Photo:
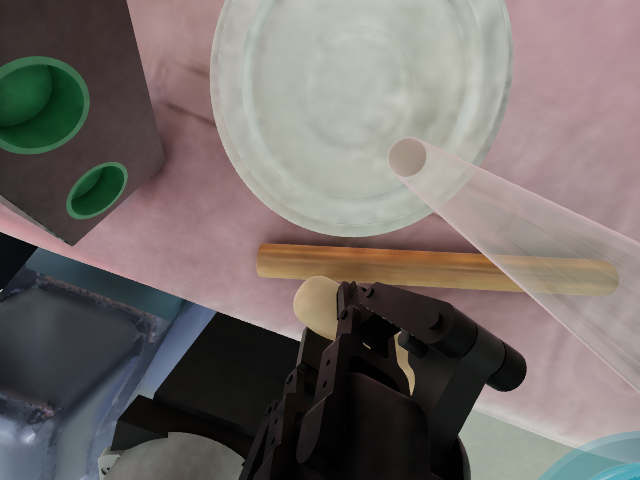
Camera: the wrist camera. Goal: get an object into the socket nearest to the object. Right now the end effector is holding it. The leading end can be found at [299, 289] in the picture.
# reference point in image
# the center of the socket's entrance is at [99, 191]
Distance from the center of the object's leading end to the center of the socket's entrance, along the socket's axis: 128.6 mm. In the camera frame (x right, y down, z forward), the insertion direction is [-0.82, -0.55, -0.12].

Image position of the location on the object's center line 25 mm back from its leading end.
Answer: [331, 310]
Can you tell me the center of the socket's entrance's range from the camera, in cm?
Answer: 20.5 cm
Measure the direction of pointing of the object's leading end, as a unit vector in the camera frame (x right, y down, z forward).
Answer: [-0.82, -0.56, -0.11]
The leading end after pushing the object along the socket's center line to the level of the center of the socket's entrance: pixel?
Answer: [113, 170]
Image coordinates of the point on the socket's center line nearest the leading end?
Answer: [286, 308]
